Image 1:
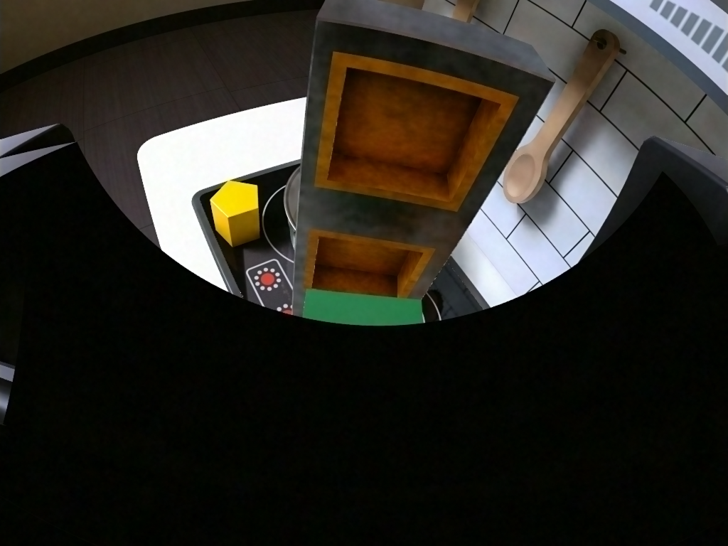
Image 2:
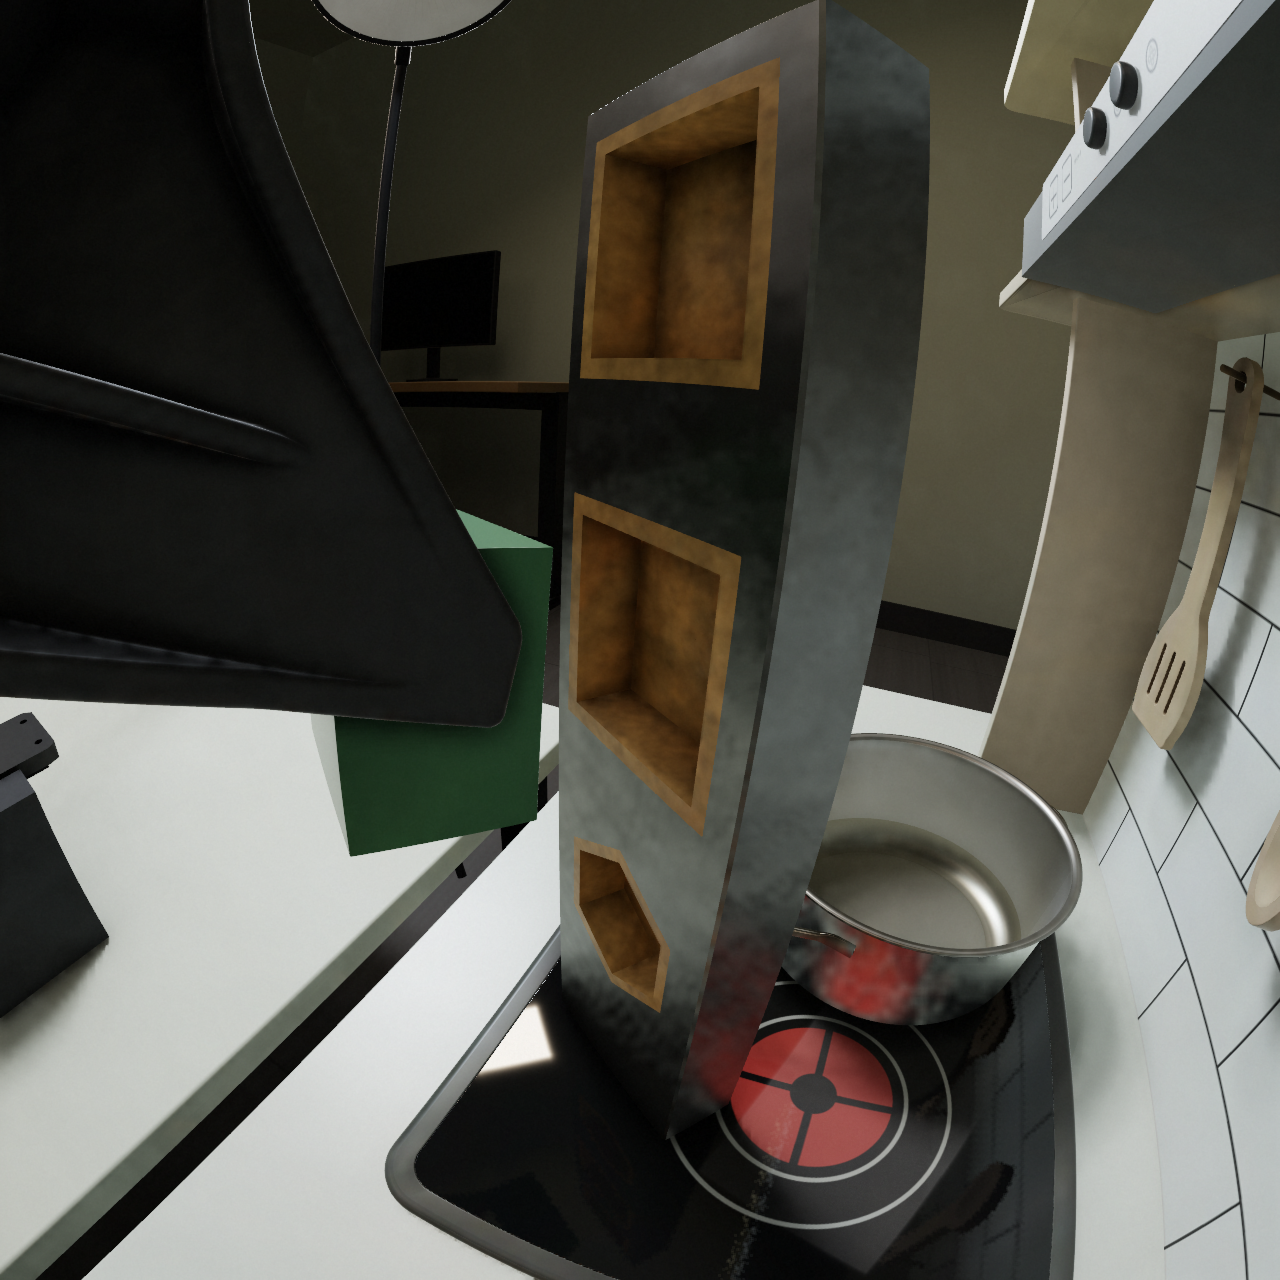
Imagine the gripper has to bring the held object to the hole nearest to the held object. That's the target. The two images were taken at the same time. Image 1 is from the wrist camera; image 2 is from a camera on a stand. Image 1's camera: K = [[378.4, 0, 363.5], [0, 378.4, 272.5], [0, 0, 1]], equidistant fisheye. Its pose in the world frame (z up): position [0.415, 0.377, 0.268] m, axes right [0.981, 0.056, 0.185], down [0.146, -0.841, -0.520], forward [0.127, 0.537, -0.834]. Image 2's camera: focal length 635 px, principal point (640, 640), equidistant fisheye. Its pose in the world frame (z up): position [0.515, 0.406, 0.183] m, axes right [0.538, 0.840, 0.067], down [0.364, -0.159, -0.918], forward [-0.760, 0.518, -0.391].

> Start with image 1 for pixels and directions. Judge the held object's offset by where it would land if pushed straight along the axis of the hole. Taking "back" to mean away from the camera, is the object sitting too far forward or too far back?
too far forward

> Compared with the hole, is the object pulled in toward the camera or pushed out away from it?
Pulled in

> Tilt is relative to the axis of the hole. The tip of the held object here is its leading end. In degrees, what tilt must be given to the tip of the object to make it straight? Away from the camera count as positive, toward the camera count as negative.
-5°

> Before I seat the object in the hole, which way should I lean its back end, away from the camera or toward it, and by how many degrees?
Away from the camera, by 5 degrees.

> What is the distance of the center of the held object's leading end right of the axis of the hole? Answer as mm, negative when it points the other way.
-0.2

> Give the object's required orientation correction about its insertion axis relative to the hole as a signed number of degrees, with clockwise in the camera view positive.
4°

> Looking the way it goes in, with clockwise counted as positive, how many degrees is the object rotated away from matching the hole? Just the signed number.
-4

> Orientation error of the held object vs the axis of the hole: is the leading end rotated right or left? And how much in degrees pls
left, 1 degree

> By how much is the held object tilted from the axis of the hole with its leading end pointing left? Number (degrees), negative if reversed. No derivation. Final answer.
+1

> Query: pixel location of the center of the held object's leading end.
(358, 322)

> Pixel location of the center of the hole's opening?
(362, 272)

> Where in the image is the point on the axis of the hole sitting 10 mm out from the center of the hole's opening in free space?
(361, 293)

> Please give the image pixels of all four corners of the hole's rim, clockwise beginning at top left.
(318, 236), (423, 252), (397, 300), (311, 288)

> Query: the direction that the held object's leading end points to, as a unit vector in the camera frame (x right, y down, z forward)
[0.03, -0.79, 0.61]

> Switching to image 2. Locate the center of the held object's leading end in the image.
(489, 648)

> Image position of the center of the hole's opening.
(633, 651)

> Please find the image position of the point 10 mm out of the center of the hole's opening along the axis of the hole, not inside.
(580, 662)

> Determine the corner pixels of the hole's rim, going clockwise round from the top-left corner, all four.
(582, 514), (720, 575), (691, 807), (576, 701)

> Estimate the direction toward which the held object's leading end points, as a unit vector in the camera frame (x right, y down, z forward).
[0.83, -0.08, 0.56]

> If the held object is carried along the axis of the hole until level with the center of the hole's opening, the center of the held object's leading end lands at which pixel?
(632, 623)

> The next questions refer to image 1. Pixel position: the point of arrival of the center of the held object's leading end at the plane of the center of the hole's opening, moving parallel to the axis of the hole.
(362, 265)
